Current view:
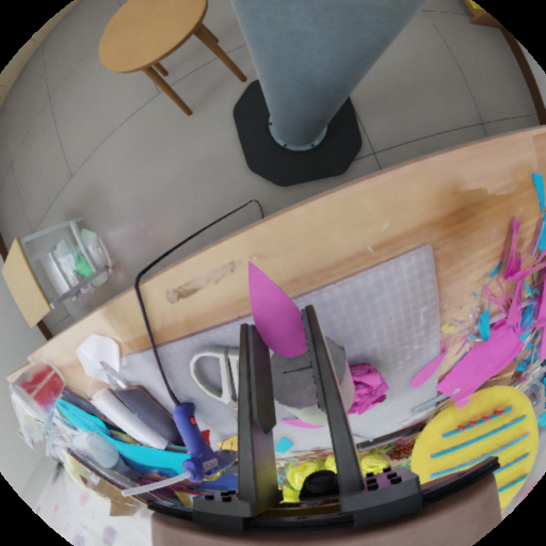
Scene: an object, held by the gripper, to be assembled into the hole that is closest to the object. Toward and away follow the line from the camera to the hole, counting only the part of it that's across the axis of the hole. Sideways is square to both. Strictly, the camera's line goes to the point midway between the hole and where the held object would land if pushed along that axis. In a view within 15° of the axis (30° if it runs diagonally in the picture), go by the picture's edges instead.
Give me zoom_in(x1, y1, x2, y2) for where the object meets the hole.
zoom_in(170, 260, 360, 450)
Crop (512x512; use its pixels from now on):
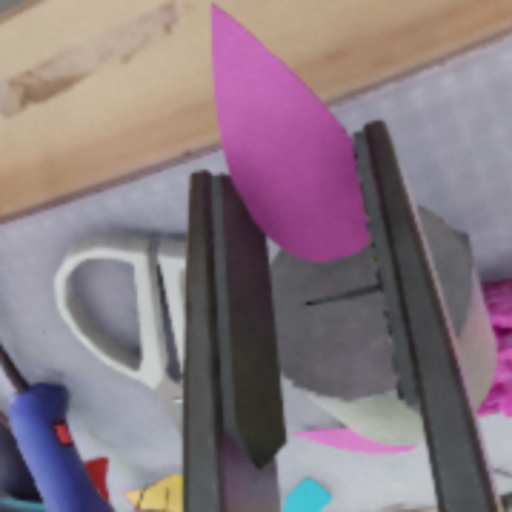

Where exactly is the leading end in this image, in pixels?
(340, 257)

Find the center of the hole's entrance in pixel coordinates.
(359, 292)

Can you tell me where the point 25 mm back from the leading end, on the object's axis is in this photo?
(299, 176)

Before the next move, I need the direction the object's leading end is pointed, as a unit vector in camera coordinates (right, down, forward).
[0.38, 0.83, 0.40]

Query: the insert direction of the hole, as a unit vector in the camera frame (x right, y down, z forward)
[0.38, 0.72, 0.58]

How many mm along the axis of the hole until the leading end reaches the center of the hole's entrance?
13.7 mm

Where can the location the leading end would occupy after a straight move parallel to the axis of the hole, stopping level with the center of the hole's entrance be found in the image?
(358, 283)

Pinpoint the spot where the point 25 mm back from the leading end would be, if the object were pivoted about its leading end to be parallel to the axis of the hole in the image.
(299, 196)

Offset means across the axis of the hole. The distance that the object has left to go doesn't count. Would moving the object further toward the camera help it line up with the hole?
Yes

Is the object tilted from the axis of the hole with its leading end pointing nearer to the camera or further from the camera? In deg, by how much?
11 degrees nearer

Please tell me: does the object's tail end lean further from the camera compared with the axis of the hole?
yes
